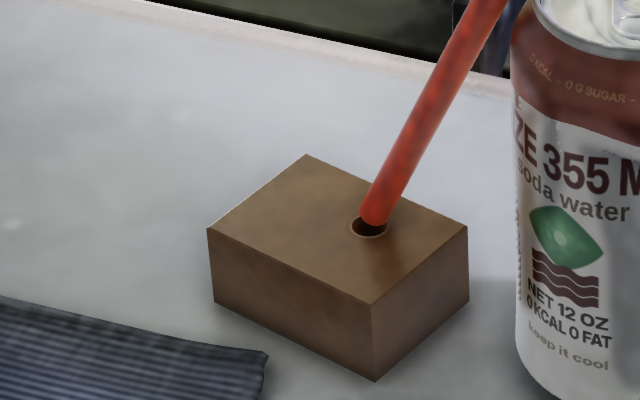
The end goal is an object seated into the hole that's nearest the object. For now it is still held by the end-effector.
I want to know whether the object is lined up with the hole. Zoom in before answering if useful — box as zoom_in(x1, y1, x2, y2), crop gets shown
zoom_in(320, 140, 430, 250)
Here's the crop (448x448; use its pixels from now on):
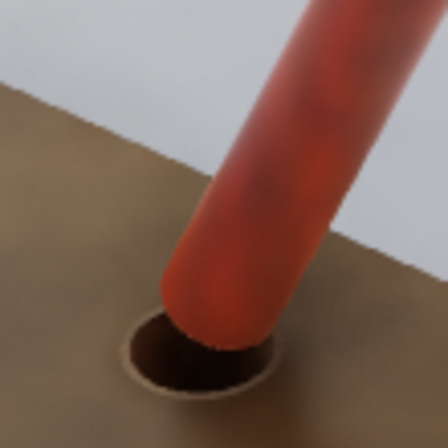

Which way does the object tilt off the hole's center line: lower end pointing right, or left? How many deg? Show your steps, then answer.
Lower end at [216, 303]
20 mm back along its center line: [311, 127]
If it were straight, that would be at [203, 72]
The difference has a component of 105.1 px right
At about 14.68 px/mm, that's 105.1 / 14.68 = 7.2 mm
Its back end leans asin(7.2 / 20) = 21° that way, so its lower end points left
=> 21° left

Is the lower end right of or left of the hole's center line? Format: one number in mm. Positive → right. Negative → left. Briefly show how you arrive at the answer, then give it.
Lower end at [216, 303], hole at [201, 348]
Gap along the axis ≈ 1.7 mm
Pushed straight in, it lands at [217, 323]
Its miss has a component of 16.9 px right
Scale that way ≈ 14.4 px/mm
Offset = 16.9 / 14.4 = 1.2 mm
=> +1.2

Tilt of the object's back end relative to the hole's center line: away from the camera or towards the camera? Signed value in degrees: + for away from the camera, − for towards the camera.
-14

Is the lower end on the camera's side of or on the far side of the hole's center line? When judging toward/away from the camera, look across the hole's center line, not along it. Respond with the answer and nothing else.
far side

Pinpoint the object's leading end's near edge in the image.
[213, 351]

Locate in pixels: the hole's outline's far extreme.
[199, 303]

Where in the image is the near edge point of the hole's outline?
[204, 393]

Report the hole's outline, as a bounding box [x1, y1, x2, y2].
[129, 303, 274, 393]

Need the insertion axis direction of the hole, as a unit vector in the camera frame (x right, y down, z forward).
[0.06, 0.79, 0.61]

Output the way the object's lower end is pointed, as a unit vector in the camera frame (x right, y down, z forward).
[-0.31, 0.60, 0.74]
